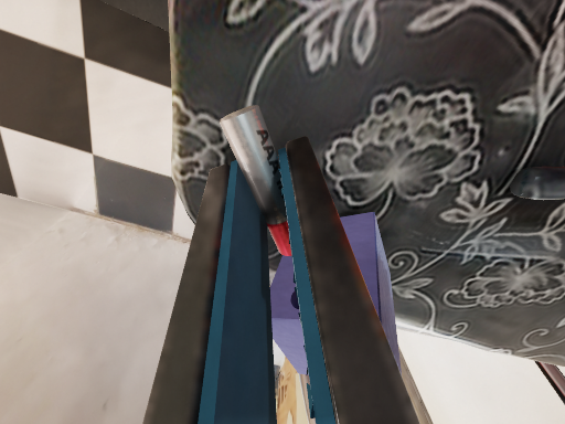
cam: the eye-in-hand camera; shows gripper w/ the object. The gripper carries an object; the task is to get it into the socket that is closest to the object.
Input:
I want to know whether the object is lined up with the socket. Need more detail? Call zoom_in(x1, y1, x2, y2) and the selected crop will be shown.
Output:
zoom_in(170, 90, 410, 330)
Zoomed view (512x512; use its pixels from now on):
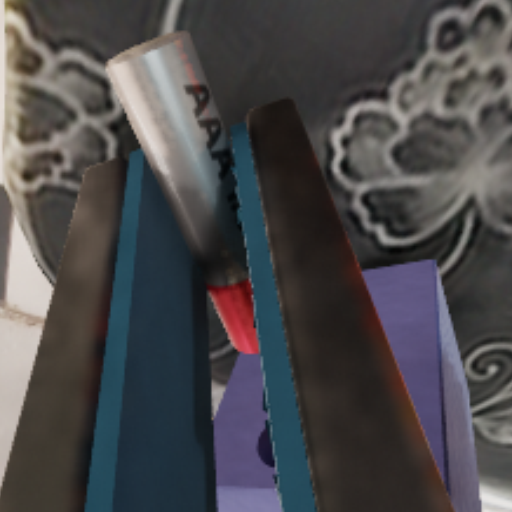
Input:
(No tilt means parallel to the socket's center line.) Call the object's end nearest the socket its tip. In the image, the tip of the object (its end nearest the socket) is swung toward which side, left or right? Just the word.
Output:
left
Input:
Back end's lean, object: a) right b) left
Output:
a
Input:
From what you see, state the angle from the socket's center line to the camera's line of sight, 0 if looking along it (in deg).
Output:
43°
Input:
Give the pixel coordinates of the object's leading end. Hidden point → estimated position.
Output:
[265, 336]
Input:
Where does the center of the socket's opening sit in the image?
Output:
[285, 440]
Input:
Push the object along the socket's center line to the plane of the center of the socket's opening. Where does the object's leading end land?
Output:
[310, 428]
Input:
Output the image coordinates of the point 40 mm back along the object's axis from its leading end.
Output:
[160, 82]
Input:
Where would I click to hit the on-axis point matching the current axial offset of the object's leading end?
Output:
[237, 350]
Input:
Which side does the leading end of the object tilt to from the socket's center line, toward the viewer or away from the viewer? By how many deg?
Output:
away, 2°
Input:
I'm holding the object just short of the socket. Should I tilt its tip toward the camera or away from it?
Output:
Toward the camera.
